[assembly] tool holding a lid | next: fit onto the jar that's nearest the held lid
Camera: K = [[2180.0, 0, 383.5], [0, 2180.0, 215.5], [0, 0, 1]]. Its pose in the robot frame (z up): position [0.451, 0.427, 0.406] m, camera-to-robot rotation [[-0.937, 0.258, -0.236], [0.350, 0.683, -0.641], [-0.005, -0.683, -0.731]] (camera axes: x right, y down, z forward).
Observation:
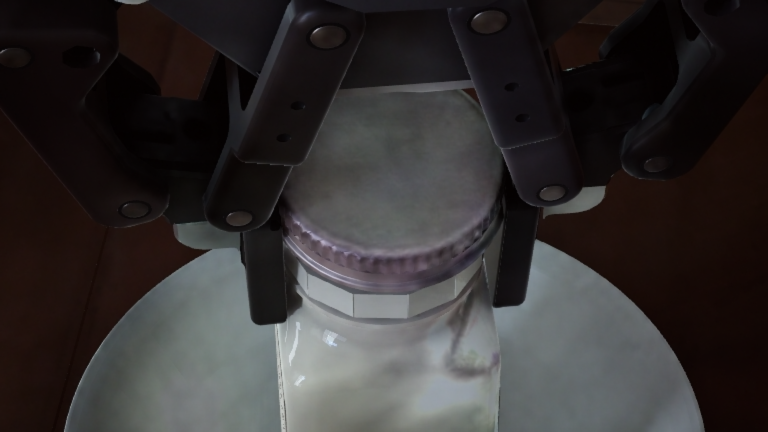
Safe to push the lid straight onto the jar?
No. Swing the lid's upper end 10 degrees away from the camera, pivoting on its leading end. Shift the lid 1 mm left and 2 mm away from the camera. Then push it straight on.

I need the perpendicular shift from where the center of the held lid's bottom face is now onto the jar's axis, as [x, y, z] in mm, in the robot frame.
[0.1, -2.3, 0.0]

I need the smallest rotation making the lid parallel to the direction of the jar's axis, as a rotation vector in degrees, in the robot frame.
[10, -3, 0]

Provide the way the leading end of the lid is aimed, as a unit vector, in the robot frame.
[-0.06, -0.17, -0.98]

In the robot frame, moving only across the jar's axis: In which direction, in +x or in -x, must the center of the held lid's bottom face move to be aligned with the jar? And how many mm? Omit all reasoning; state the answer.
0 mm

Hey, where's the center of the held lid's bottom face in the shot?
[387, 190]

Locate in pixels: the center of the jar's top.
[382, 219]

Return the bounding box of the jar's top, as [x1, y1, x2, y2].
[282, 148, 483, 295]

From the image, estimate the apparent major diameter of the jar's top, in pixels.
202 px

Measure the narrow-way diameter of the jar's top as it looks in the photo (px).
147 px

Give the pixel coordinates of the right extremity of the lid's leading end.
[508, 190]

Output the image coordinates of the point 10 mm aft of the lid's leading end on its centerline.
[387, 160]

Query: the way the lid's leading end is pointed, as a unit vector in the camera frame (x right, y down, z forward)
[0.00, 0.54, 0.84]

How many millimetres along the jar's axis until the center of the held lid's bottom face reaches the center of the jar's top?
10 mm

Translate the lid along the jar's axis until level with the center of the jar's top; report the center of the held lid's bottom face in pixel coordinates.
[387, 227]

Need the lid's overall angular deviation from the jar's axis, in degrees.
10 degrees
